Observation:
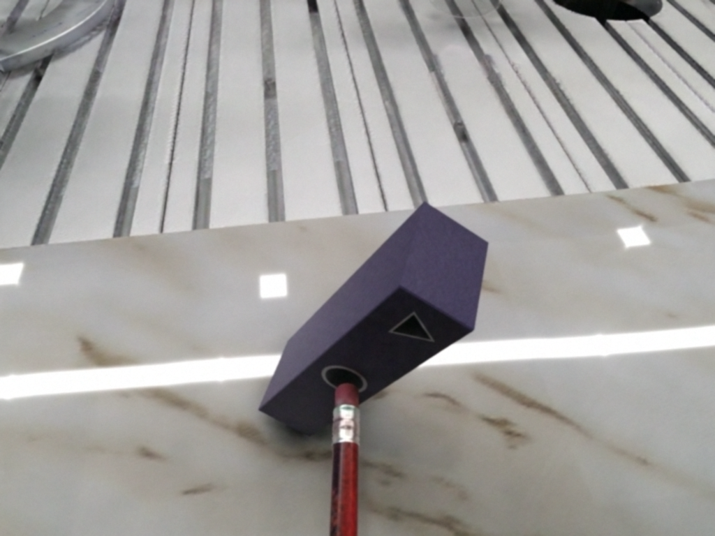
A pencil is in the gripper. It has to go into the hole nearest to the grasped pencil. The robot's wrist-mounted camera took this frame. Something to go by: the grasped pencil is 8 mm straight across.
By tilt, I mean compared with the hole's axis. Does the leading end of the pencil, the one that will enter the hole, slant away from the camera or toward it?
away

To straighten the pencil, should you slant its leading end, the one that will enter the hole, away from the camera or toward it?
toward

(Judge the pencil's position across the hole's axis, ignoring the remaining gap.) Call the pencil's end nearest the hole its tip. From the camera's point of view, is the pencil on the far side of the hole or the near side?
The near side

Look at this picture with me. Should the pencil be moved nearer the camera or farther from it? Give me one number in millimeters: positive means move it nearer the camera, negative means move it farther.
-2 mm

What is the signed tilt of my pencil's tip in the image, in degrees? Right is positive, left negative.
-14°

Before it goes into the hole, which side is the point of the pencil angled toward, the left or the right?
It's angled toward the left.

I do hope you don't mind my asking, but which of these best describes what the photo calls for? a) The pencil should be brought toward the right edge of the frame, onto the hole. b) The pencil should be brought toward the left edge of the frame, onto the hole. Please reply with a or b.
b
